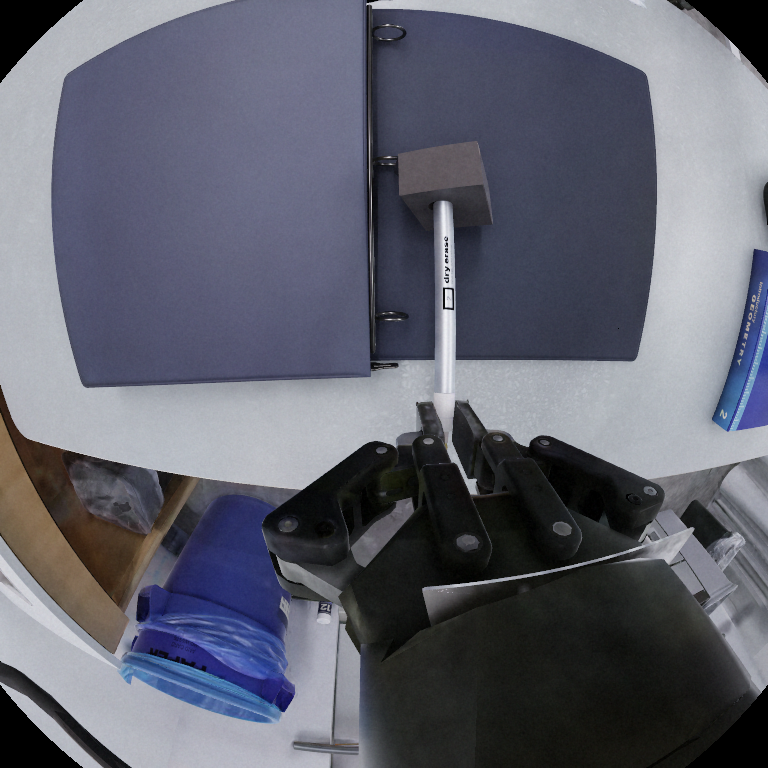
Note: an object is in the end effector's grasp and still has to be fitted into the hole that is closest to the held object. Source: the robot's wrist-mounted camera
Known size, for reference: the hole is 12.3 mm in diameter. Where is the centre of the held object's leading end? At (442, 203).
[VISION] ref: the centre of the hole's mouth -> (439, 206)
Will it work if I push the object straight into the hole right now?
No. Shift the object 1.8 mm left and 4.3 mm farther from the camera. Then guide it straight in.
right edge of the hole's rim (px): (450, 206)
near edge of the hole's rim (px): (439, 201)
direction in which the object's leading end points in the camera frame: [0.01, -1.00, -0.06]
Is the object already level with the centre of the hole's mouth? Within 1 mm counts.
yes
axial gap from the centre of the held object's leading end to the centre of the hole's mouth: 0.8 mm
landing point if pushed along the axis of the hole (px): (442, 202)
